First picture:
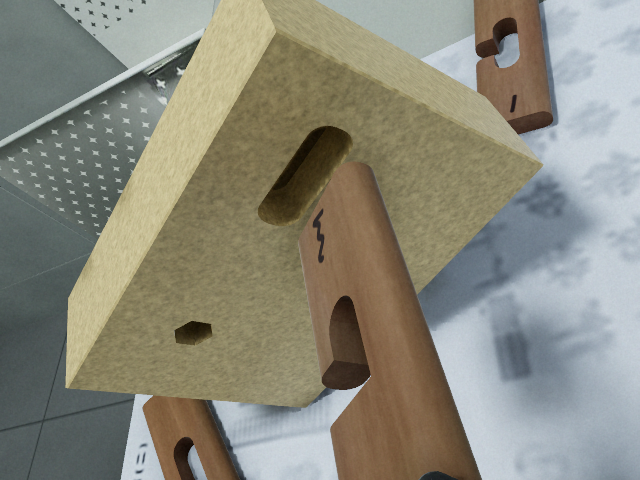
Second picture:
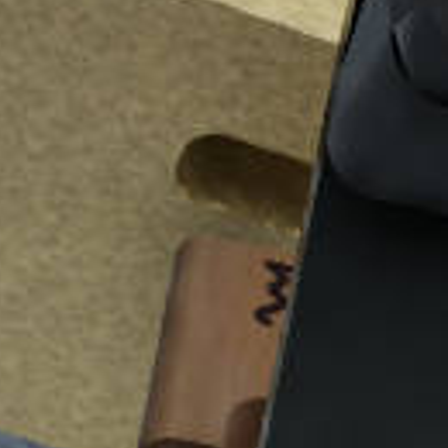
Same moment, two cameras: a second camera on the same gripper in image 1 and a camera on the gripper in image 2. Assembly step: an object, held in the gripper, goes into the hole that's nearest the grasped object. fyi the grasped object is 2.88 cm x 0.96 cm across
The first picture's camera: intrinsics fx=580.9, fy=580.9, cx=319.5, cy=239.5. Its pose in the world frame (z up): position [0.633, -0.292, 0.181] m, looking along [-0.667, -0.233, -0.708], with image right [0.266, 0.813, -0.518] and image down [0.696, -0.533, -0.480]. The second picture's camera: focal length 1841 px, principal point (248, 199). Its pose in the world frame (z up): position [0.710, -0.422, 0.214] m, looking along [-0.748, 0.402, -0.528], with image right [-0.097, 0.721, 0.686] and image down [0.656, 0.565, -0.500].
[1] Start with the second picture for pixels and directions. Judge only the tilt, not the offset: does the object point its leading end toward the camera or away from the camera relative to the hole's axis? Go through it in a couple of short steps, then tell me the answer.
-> If it were straight, the object would be seen about 44° from end-on
It's seen about 36° from end-on
Its rear end leans 44 - 36 = 8° toward the camera, so its leading end points away from the camera
So: Away
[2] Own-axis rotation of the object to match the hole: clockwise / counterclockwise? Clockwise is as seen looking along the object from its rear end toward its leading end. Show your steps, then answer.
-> Across its leading end, its midline runs from (174, 258) to (391, 304)
Matched to the hole, that would run from (178, 244) to (385, 318)
So it's rolled about 9° counterclockwise
So: Clockwise
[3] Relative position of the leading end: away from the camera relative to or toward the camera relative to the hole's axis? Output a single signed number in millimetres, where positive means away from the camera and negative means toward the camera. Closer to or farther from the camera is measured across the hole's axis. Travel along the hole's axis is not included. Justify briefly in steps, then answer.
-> The second picture: leading end at (283, 281), hole at (292, 196)
The first picture: leading end at (334, 210), hole at (304, 179)
Let g be the gap along the axis, d the offset away from the second picture's camera, and s the offset to the right in the second picture
s ≈ 0.2 mm
In the second picture it looks 11.0 mm out along the axis: 0.66 g + 0.75 d = 11.0
In the first picture it looks 4.0 mm across the axis (right is positive): 0.83 d + 0.55 s = 4.0
Solving: g = 11.3 mm, d = 4.7 mm
So: 4.7
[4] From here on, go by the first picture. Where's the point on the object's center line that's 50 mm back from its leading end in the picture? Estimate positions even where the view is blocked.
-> (381, 397)
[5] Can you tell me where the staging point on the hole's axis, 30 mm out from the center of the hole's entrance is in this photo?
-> (339, 268)
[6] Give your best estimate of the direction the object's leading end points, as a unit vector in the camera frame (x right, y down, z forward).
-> [-0.14, -0.68, 0.72]
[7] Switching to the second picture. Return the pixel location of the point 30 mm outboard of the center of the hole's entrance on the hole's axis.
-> (272, 360)
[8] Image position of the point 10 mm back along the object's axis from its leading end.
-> (278, 328)
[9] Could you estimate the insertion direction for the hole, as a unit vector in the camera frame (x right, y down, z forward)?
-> [0.10, -0.66, 0.75]
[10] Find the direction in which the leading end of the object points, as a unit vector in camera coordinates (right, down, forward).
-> [0.08, -0.55, 0.83]
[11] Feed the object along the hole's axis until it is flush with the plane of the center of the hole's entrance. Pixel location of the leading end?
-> (290, 222)
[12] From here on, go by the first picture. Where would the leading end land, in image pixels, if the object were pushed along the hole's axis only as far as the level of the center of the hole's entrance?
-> (321, 180)
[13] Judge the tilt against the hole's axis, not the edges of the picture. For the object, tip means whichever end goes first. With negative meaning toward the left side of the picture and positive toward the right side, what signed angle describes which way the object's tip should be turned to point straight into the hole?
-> -6°
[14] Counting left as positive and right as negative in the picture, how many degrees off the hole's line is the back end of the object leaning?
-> 6°
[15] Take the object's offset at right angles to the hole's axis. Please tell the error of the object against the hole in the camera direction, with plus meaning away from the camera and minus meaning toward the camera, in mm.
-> +2.5 mm
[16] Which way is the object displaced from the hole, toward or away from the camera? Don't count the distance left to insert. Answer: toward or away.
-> away
